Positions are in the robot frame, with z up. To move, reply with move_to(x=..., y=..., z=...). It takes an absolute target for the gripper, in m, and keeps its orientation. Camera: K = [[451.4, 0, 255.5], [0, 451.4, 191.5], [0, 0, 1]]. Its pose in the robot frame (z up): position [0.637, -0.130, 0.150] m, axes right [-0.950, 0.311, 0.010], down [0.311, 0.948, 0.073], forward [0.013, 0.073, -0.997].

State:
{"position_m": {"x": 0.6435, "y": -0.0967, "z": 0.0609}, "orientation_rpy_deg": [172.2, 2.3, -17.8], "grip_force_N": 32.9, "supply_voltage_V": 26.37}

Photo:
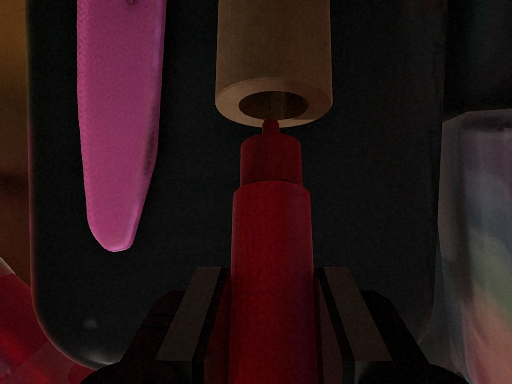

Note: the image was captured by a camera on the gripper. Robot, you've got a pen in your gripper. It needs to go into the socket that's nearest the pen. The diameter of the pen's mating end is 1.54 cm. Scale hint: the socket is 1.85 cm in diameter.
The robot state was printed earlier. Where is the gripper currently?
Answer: {"x": 0.6435, "y": -0.0967, "z": 0.0609}

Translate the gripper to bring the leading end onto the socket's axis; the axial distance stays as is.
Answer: move_to(x=0.6427, y=-0.0969, z=0.0623)

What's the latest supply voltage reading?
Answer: 26.37 V
